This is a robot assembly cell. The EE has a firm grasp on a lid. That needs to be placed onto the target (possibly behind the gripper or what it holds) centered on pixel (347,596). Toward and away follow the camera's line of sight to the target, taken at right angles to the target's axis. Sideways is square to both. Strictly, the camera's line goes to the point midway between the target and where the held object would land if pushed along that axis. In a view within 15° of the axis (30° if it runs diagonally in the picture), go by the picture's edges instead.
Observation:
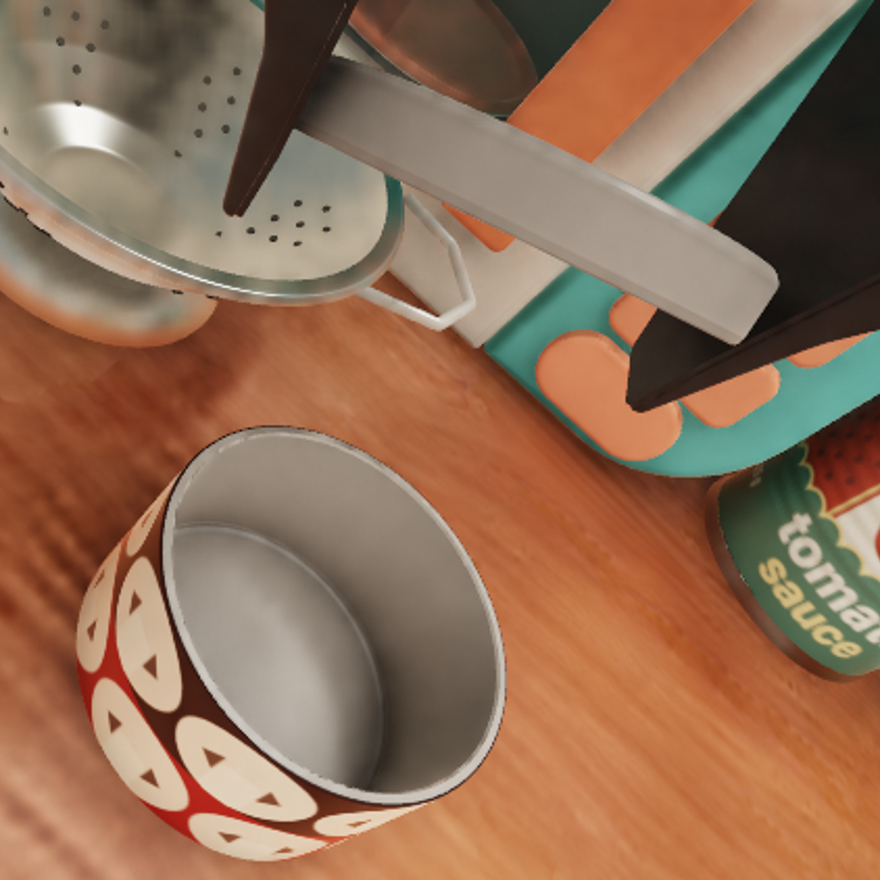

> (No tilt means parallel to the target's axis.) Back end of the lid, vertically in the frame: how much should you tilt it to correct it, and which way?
19°, down
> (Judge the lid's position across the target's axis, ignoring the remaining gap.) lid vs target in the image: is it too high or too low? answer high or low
high
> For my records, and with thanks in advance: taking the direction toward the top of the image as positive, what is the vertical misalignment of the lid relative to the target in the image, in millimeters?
+24.2 mm
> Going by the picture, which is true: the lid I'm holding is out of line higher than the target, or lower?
higher
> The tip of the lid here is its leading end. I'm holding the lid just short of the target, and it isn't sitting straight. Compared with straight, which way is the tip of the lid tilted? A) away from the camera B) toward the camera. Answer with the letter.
B
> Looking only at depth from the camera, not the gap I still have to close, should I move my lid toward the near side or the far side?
Toward the near side.
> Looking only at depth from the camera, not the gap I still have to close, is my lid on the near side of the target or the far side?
It's on the far side.
